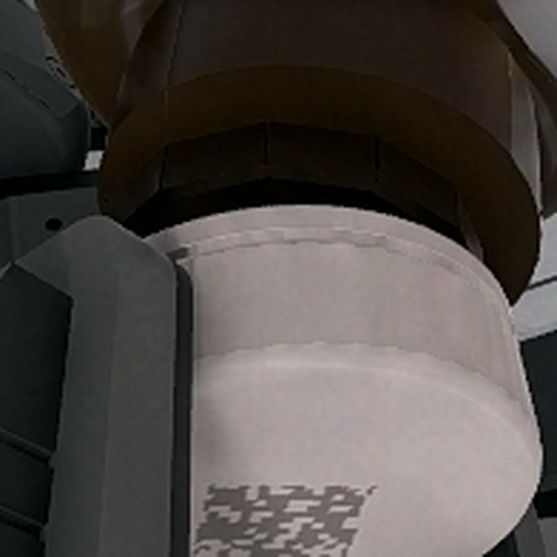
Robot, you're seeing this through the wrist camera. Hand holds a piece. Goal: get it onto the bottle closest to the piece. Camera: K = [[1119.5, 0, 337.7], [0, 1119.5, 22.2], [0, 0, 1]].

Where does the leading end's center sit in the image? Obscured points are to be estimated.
[279, 362]
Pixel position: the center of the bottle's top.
[286, 303]
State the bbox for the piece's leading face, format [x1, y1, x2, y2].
[37, 202, 512, 486]
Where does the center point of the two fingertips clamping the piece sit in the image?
[252, 478]
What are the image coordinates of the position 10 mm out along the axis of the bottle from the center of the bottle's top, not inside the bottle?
[281, 410]
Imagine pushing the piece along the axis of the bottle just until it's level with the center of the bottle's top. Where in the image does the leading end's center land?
[281, 321]
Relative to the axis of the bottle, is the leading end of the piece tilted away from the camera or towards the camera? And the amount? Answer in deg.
0 deg
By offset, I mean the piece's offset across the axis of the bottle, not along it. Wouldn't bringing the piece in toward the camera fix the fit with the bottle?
Yes
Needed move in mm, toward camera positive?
2 mm
